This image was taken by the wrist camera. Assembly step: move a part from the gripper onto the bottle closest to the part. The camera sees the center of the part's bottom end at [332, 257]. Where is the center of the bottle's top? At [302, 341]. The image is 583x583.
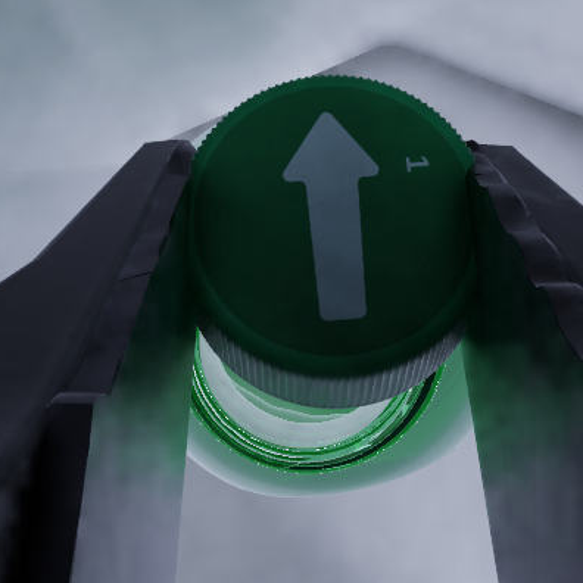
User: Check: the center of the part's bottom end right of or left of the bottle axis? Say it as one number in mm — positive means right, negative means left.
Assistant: 3.2
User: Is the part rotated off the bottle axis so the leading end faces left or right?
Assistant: Left
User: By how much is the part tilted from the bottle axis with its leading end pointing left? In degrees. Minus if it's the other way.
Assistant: 1.8
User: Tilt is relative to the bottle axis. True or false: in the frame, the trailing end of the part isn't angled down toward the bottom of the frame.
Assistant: True
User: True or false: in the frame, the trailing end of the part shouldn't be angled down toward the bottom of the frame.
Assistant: False
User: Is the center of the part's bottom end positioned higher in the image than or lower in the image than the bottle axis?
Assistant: Higher
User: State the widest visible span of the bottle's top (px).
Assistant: 243 px
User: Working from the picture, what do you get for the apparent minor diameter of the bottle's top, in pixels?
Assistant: 235 px
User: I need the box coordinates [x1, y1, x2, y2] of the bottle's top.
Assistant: [184, 221, 421, 463]
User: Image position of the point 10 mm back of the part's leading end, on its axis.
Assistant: [334, 224]
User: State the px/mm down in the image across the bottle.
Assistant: 9.8
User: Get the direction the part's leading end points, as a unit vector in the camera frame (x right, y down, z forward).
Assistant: [0.00, 0.47, 0.88]
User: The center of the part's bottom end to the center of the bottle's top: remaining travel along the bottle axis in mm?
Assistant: Unclear when looking along the axis: probably 0 to 14 mm. A look from the side would help.
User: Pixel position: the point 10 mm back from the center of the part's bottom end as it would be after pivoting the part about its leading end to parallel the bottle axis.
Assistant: [330, 262]
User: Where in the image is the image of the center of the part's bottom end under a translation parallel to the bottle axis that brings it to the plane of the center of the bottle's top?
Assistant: [333, 253]
